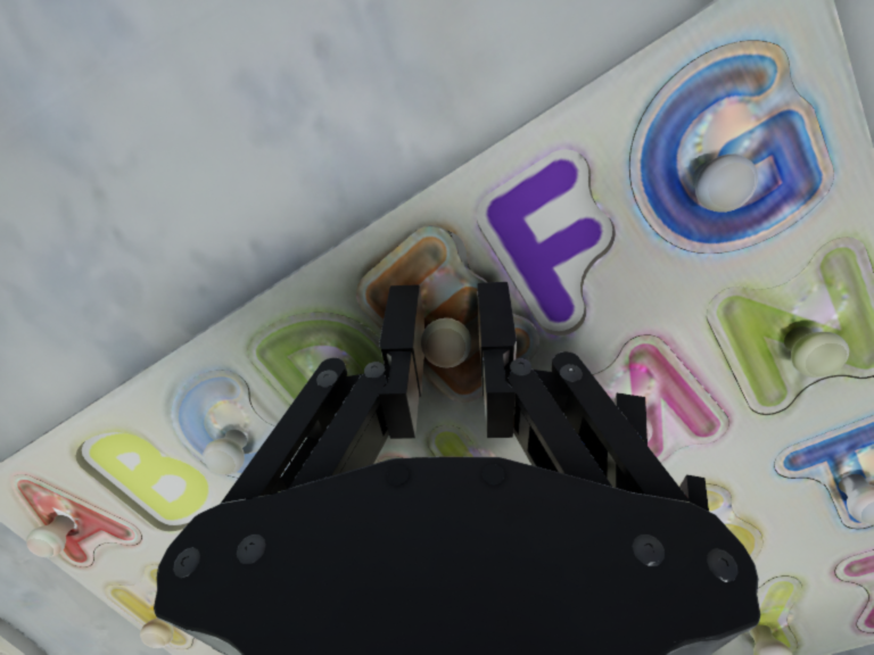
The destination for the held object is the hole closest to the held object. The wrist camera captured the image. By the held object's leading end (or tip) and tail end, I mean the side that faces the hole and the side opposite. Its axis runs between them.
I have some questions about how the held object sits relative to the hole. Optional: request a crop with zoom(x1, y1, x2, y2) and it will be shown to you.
zoom(310, 120, 610, 420)
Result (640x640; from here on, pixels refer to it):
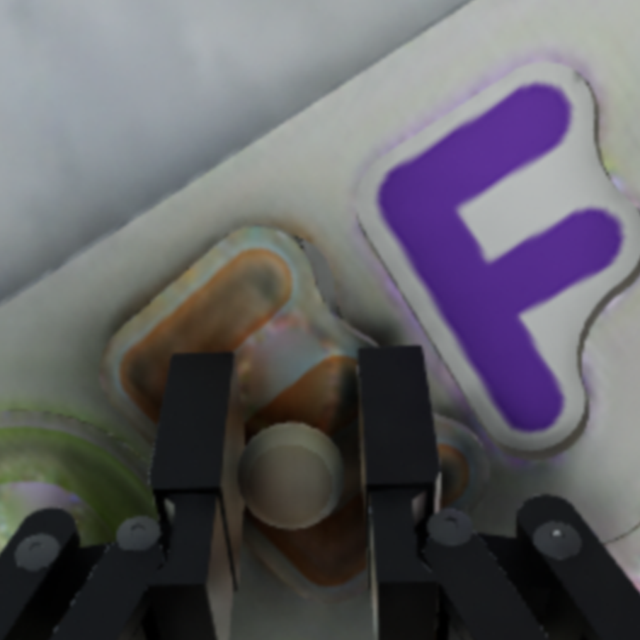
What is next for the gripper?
Swing the held object's tail end 7° away from the viewer, pivoting on its leading end. Twist it 8° clockwise, as seen from its tail end. Move the held object 3 mm away from the viewer. Then slide it straight in.
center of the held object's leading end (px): (296, 418)
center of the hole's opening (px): (294, 418)
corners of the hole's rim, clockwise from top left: (93, 341), (292, 205), (488, 492), (296, 597)
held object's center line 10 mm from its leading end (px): (292, 443)
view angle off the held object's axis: 17°
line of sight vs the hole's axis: 24°
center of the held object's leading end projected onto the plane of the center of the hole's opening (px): (298, 398)
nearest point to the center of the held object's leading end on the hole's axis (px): (292, 438)
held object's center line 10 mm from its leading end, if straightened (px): (292, 453)
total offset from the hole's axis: 3 mm
